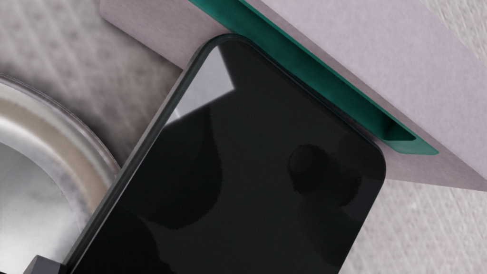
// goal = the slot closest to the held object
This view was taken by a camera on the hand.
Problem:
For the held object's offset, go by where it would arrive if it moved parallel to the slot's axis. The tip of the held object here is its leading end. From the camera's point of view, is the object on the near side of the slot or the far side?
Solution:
The far side.
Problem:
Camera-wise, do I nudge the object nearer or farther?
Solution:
nearer
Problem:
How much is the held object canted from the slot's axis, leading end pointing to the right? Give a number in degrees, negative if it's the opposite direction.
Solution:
4
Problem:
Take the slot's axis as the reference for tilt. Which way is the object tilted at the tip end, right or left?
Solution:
Right
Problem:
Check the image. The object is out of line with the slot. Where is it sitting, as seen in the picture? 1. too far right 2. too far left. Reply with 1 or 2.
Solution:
1
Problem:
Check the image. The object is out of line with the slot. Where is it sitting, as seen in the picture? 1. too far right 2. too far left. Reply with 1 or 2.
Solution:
1
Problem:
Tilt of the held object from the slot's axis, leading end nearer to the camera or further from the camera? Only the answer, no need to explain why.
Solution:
nearer
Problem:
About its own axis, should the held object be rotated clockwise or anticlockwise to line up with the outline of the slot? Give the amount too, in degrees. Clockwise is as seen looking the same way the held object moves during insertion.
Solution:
anticlockwise, 5°
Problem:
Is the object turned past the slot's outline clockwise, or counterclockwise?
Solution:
clockwise
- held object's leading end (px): [316, 98]
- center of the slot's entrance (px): [303, 67]
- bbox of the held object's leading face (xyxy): [229, 27, 389, 152]
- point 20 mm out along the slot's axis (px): [272, 131]
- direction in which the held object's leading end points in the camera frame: [0.50, -0.85, 0.13]
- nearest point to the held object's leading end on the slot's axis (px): [302, 71]
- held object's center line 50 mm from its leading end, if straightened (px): [243, 253]
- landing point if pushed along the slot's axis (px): [318, 94]
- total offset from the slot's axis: 14 mm
